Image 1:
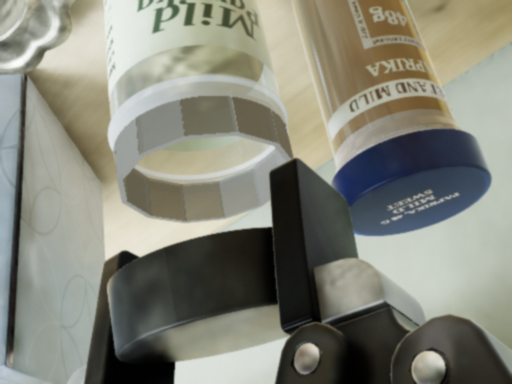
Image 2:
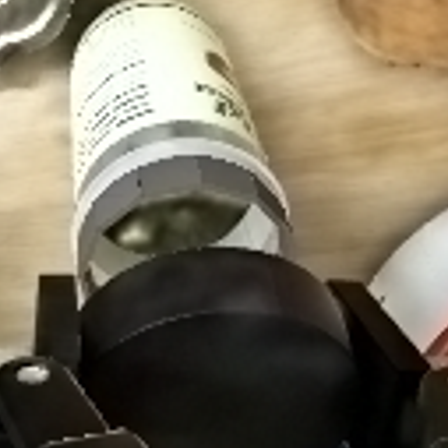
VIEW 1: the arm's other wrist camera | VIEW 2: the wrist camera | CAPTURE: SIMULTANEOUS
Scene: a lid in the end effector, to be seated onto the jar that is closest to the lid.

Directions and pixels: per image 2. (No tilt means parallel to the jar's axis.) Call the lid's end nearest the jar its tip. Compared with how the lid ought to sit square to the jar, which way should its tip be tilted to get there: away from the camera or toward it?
Away from the camera
